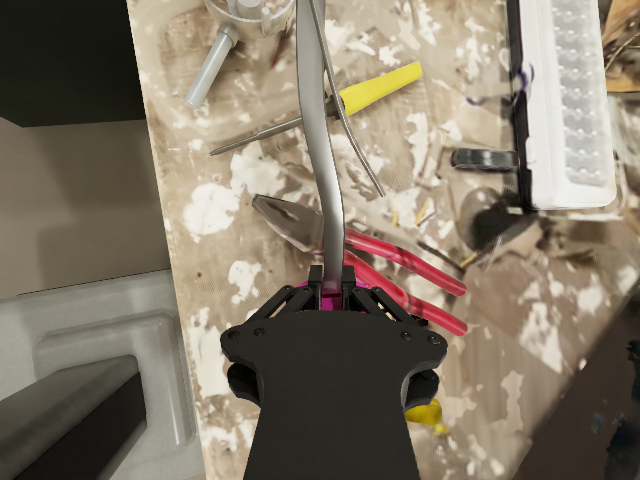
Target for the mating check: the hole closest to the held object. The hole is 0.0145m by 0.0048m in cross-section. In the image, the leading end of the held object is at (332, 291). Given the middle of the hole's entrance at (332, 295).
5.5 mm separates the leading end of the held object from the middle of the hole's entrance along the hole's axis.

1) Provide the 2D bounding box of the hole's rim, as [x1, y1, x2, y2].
[321, 293, 343, 298]
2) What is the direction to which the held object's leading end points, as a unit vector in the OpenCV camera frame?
[0.07, 0.89, 0.44]
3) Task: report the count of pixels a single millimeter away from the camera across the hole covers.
0.8
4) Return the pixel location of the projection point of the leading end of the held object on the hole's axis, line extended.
(332, 288)
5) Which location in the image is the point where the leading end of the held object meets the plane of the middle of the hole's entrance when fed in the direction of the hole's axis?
(332, 298)
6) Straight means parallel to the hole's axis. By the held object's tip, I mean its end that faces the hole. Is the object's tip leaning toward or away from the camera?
It's leaning away from the camera.
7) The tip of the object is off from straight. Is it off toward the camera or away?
away
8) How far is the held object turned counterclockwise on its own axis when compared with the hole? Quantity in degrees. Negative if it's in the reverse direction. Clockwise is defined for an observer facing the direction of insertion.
-14
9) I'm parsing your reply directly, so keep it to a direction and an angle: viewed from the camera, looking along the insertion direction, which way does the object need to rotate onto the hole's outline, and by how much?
counterclockwise 14°
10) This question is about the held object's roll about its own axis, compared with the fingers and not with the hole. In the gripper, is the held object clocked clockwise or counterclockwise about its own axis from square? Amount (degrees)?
Clockwise, 4°
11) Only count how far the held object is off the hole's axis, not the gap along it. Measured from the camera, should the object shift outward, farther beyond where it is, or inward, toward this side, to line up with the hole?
Outward
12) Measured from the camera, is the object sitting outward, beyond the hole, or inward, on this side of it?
Inward
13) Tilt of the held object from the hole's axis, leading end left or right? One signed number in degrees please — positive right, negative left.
3
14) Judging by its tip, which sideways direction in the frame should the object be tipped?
Left
